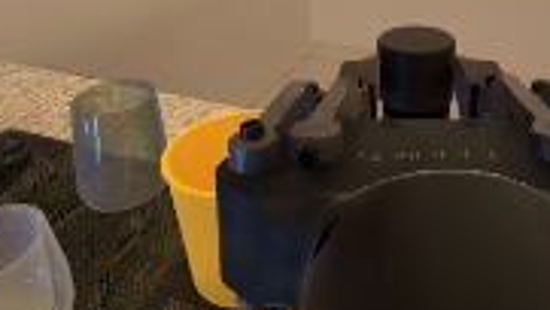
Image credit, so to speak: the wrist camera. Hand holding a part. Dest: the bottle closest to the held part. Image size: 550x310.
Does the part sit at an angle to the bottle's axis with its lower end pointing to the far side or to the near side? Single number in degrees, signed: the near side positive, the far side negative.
1
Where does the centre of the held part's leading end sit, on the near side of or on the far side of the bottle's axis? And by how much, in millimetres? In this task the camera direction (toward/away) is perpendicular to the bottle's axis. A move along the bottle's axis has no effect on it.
Can't tell exactly from this view: probably between 3.0 mm to the near side and 8.0 mm to the far side. A closer look or another angle would help.
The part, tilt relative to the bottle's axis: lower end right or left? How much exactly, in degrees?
Right, 1°
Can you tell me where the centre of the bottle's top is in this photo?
[416, 103]
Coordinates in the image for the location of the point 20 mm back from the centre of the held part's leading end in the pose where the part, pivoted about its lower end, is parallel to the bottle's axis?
[417, 47]
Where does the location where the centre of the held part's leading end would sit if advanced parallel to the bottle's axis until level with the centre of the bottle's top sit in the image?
[415, 104]
